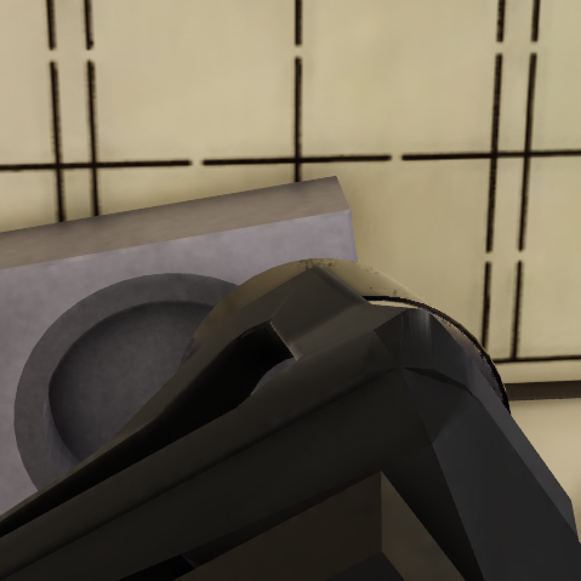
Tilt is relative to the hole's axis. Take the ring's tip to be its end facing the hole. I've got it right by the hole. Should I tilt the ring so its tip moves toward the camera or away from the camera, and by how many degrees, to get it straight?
Tip toward the camera, 7°

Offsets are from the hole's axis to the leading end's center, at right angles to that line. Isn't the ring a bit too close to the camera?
Yes

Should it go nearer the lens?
No

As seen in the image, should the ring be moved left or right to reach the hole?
Left

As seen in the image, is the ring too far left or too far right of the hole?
Too far right

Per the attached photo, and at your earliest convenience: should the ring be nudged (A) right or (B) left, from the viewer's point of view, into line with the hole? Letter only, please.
B

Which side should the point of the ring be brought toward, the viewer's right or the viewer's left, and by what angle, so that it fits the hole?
The viewer's right, 11°

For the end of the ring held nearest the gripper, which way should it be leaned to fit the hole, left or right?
left

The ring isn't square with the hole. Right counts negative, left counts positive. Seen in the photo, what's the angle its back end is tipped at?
-11°
